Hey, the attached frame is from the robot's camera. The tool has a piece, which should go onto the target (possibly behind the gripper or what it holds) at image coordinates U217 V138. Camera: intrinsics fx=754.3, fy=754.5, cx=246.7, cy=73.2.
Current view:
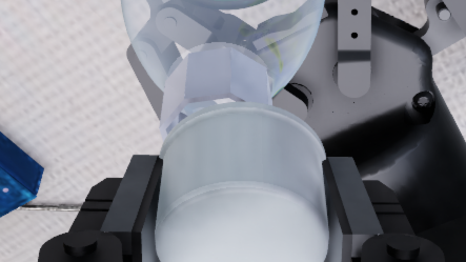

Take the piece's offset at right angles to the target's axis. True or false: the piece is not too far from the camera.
True
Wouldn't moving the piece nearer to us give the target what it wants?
No
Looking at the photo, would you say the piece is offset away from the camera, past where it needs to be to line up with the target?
No
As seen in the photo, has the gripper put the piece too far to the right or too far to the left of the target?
It has put it too far to the right.
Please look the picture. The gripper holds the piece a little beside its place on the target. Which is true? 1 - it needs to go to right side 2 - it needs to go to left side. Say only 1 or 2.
2
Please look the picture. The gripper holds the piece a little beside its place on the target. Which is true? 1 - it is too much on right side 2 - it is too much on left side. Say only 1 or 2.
1
